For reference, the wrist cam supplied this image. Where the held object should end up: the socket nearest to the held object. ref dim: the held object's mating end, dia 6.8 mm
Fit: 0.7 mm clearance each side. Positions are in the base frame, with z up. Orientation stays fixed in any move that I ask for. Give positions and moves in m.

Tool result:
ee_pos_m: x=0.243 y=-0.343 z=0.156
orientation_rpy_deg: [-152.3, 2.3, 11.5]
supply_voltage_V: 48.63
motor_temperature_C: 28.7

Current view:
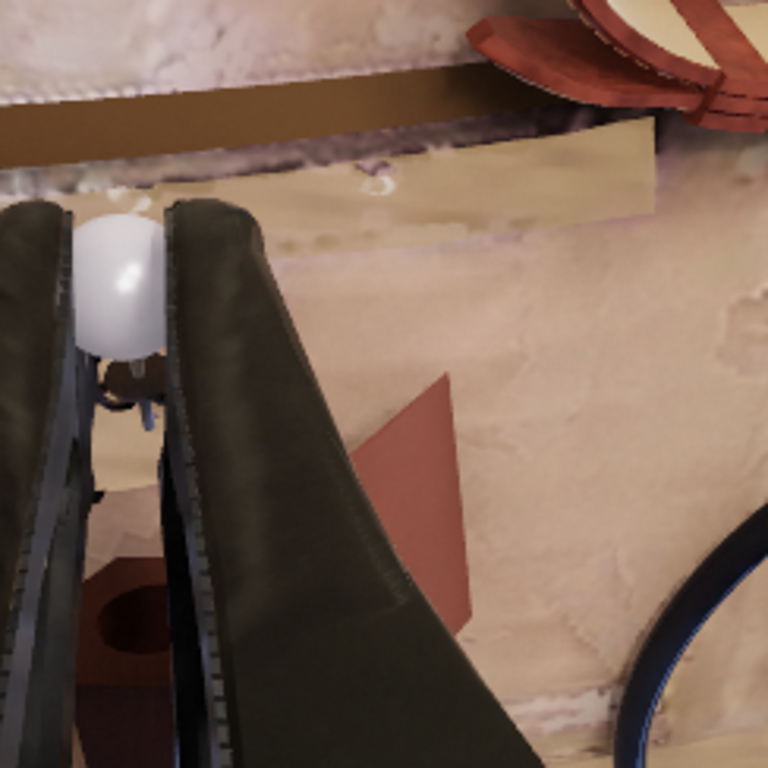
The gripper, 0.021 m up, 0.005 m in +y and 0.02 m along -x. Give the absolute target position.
x=0.223 y=-0.338 z=0.177
